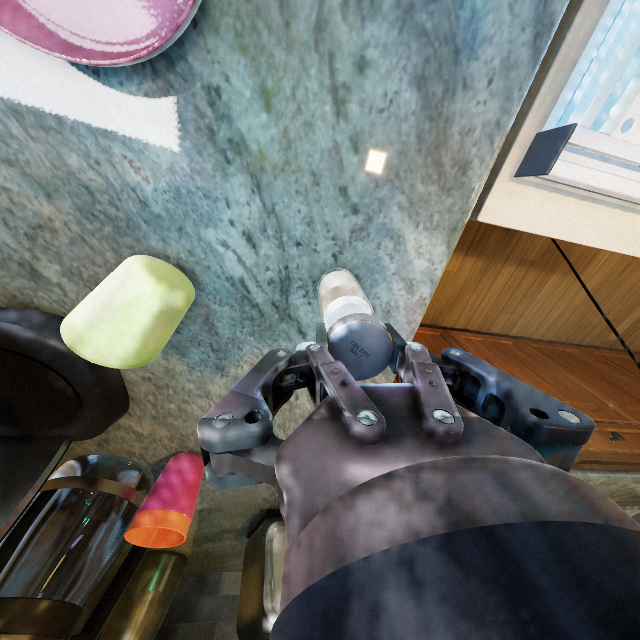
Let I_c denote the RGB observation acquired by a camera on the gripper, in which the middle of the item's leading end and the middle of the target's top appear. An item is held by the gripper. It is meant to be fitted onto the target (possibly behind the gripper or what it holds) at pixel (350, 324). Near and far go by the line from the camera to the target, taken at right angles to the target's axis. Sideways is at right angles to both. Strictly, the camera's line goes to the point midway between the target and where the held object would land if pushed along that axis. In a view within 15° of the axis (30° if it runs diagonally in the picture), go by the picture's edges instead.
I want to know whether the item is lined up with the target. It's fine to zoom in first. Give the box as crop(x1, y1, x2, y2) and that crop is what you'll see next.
crop(300, 260, 410, 370)
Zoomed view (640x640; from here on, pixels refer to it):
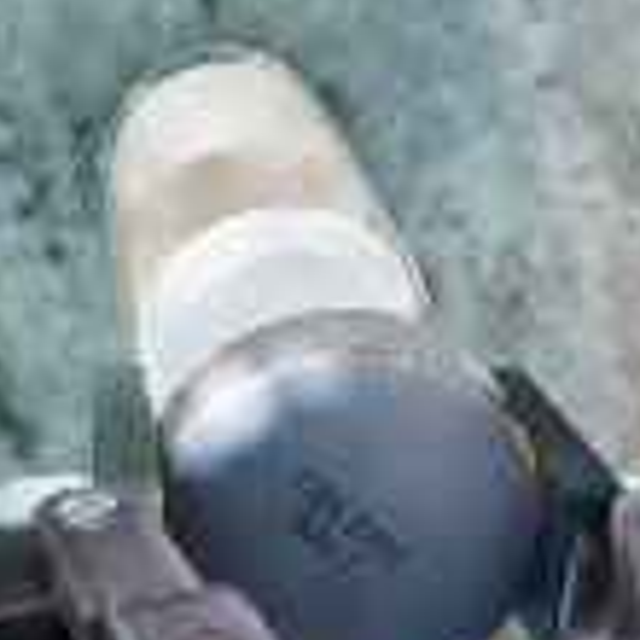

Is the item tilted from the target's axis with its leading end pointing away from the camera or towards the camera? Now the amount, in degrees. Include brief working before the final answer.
Leading end at [327, 480]
10 mm back along its center line: [341, 519]
If it were straight, that would be at [345, 531]
The difference has a component of 12.1 px towards the camera
At about 6.8 px/mm, that's 12.1 / 6.8 = 1.8 mm
Its back end leans asin(1.8 / 10) = 10° that way, so its leading end points away from the camera
So: away, 10 degrees
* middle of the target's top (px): [291, 377]
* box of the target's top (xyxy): [145, 245, 436, 495]
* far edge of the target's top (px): [330, 487]
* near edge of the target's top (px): [247, 253]
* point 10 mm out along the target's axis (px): [305, 416]
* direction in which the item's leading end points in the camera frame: [-0.01, -0.35, 0.94]
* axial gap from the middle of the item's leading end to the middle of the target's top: 23.5 mm
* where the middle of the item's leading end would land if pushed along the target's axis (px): [291, 379]
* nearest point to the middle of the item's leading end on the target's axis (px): [326, 477]
